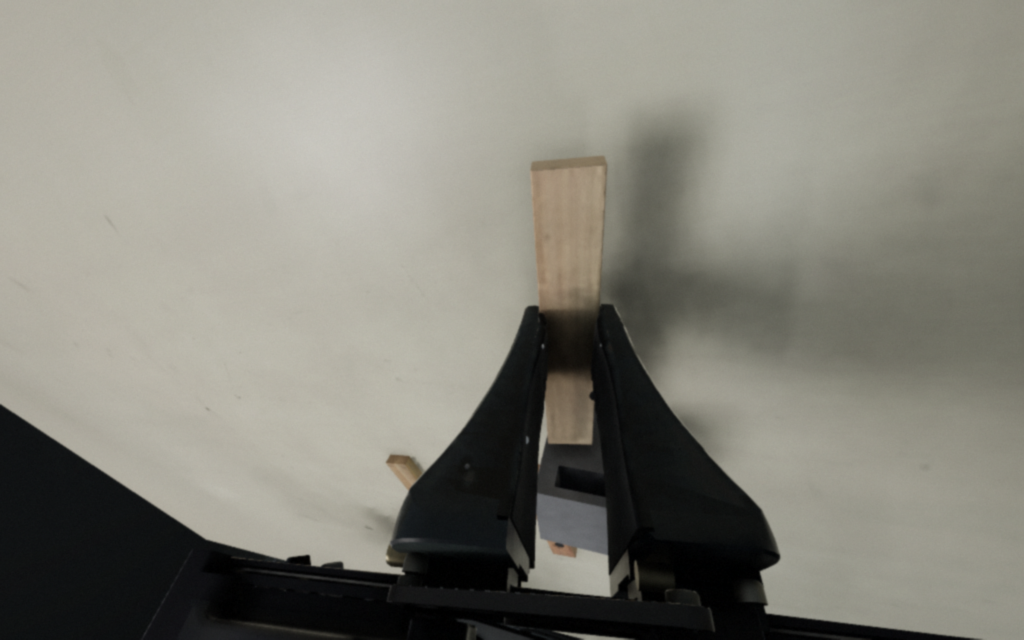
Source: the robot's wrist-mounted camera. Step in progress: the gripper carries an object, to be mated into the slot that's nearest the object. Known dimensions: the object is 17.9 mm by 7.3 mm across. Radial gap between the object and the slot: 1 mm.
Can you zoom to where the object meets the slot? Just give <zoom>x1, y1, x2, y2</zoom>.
<zoom>430, 310, 670, 550</zoom>
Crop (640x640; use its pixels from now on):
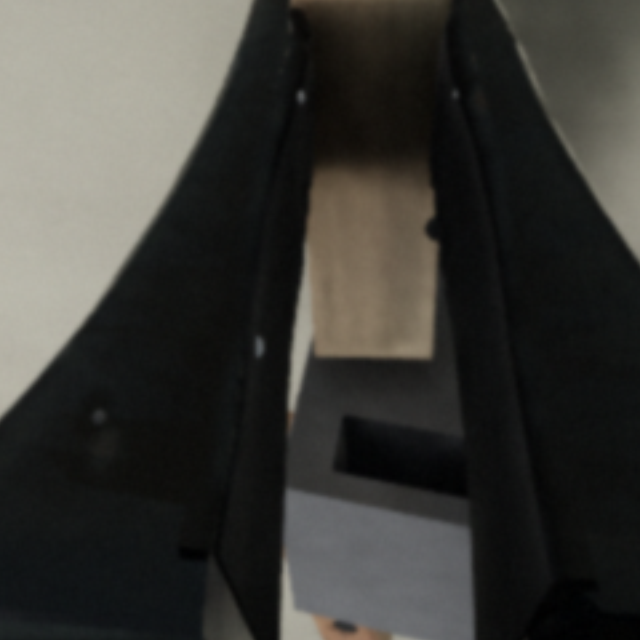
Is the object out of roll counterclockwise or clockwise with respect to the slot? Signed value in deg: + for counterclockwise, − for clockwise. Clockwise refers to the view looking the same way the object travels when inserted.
11
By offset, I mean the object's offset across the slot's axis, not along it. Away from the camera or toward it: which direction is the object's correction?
Toward the camera.
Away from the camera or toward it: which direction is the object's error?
Away from the camera.
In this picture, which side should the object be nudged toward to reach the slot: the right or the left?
It should be nudged toward the right.
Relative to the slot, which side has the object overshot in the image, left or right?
Left
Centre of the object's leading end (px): [372, 338]
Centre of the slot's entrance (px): [404, 455]
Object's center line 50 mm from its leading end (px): [370, 97]
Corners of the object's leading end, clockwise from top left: [315, 317], [429, 319], [433, 360], [314, 357]
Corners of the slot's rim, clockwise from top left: [343, 414], [476, 439], [471, 499], [331, 471]
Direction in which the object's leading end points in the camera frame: [0.10, 0.79, 0.60]
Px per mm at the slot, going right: 6.9
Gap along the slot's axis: 7.1 mm
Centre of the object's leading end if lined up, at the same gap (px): [404, 428]
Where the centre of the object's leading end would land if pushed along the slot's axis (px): [373, 365]
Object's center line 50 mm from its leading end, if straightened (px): [362, 97]
